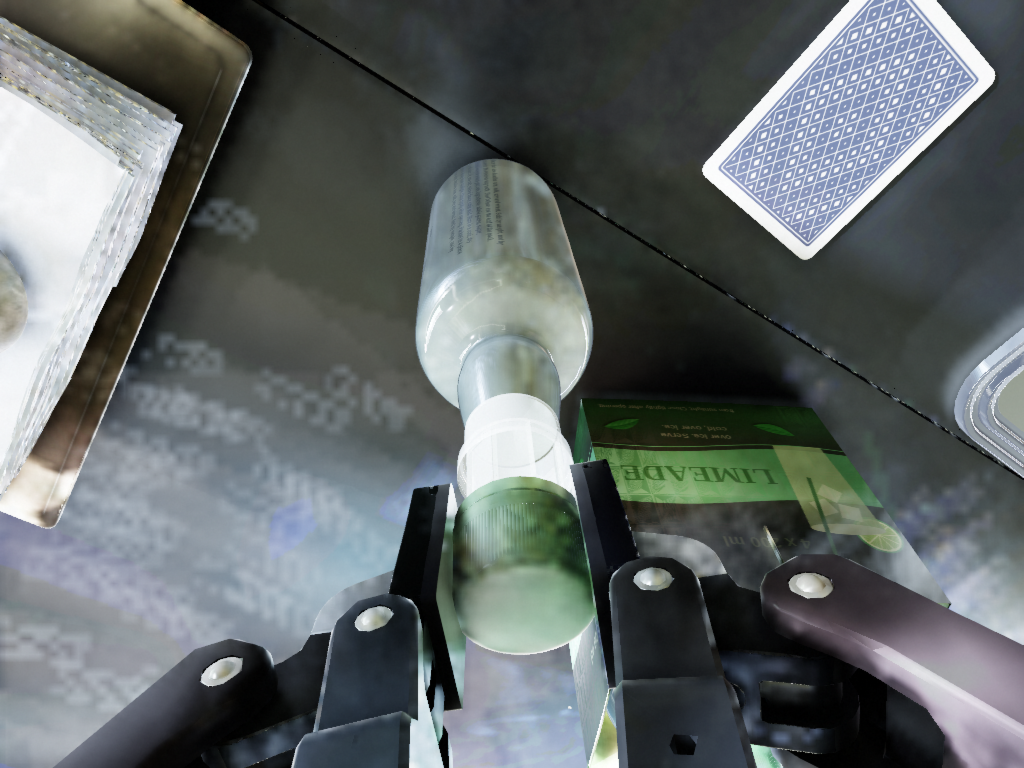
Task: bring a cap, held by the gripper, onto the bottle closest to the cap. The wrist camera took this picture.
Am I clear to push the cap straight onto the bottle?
No. Move the cap 2 mm closer to the camera. Then push it straight on.

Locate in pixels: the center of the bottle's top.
(519, 513)

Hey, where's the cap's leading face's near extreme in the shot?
(514, 475)

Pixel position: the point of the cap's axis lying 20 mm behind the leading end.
(525, 610)

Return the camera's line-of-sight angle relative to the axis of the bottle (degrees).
45°

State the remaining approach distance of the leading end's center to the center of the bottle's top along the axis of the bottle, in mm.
1 mm

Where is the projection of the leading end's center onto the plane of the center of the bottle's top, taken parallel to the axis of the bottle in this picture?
(518, 519)
